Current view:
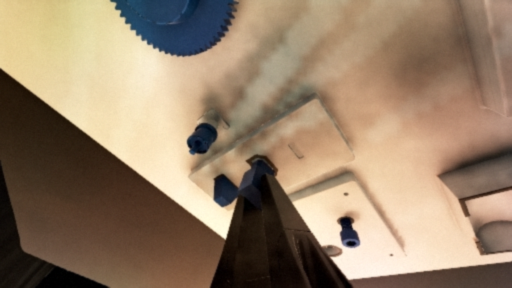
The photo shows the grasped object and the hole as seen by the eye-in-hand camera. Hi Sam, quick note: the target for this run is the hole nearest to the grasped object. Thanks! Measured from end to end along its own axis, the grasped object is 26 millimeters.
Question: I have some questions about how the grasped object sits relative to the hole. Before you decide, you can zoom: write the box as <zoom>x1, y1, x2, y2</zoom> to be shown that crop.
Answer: <zoom>210, 130, 310, 230</zoom>
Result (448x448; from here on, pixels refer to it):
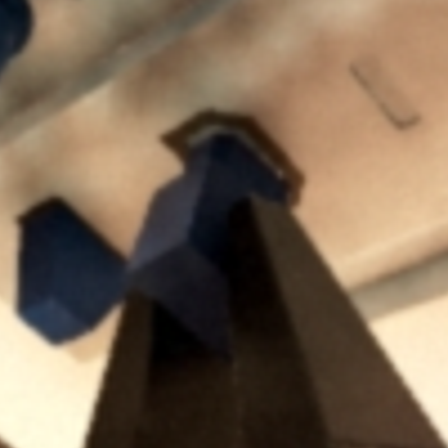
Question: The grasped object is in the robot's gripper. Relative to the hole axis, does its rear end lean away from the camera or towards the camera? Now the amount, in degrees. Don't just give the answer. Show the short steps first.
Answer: If it were straight, the grasped object would be seen about 42° from end-on
It's seen about 43° from end-on
Its rear end leans 43 - 42 = 1° away from the camera, so its leading end points towards the camera
Answer: 1 degree away
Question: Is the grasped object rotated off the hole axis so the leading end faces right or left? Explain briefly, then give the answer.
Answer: Leading end at (244, 170)
20 mm back along its center line: (219, 269)
If it were straight, that would be at (226, 268)
The difference has a component of 6.2 px left
At about 7.41 px/mm, that's 6.2 / 7.41 = 0.8 mm
Its rear end leans asin(0.8 / 20) = 2° that way, so its leading end points right
Answer: right
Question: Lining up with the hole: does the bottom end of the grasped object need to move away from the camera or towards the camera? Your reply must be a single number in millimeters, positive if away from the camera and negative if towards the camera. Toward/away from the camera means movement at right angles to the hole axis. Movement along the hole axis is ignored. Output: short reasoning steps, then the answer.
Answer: Leading end at (244, 170), hole at (240, 167)
Gap along the axis ≈ 3.3 mm
Pushed straight in, it lands at (247, 156)
Its miss has a component of 11.6 px towards the camera
Scale that way ≈ 4.75 px/mm
Offset = 11.6 / 4.75 = 2.4 mm
Answer: 2.4
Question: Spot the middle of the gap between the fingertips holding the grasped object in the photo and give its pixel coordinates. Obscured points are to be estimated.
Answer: (213, 228)
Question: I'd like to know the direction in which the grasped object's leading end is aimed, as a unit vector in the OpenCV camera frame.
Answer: [0.21, -0.56, 0.80]
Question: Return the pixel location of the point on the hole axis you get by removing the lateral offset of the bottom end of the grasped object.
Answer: (237, 181)
